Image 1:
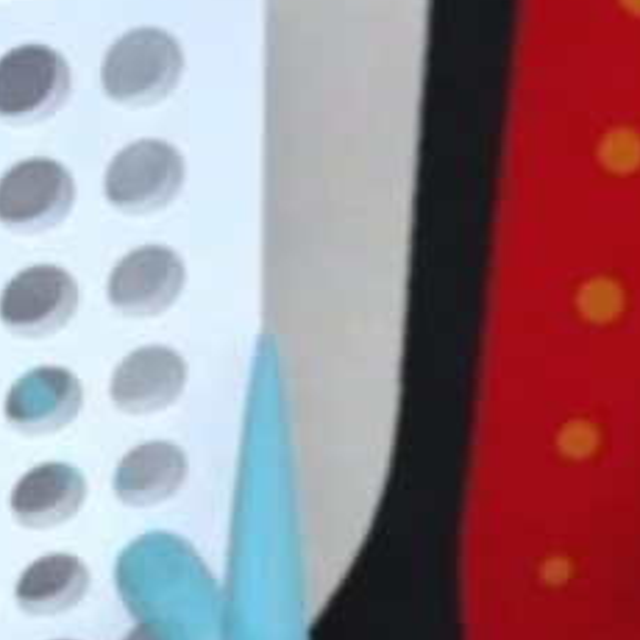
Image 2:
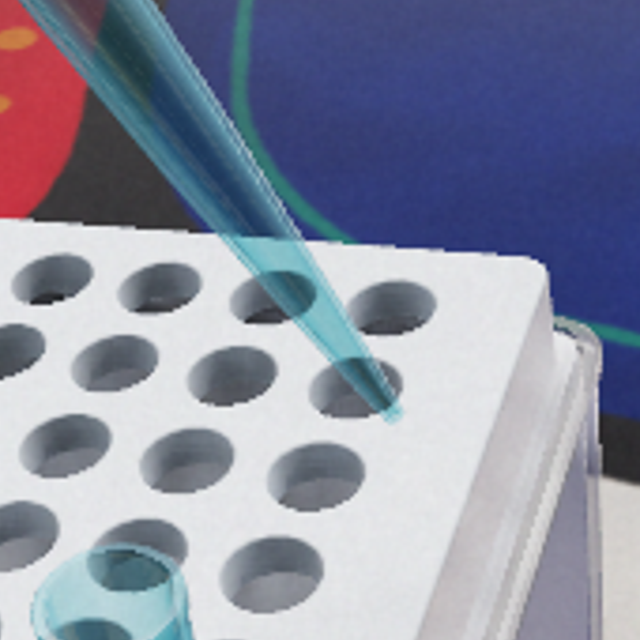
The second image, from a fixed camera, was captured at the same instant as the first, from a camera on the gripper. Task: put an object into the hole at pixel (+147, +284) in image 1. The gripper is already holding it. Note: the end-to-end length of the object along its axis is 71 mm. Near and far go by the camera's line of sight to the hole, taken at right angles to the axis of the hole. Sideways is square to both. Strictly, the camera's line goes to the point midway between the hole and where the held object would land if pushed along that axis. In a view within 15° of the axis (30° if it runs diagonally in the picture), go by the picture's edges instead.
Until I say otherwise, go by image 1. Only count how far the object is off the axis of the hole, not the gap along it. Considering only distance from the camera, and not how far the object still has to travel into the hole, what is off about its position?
It is too far from the camera

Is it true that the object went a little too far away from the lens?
Yes

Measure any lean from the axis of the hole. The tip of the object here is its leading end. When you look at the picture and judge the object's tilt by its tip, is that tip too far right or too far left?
The tip is too far right.

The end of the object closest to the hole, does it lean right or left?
It leans right.

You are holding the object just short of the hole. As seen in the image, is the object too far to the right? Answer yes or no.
Yes

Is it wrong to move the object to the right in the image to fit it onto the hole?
Yes
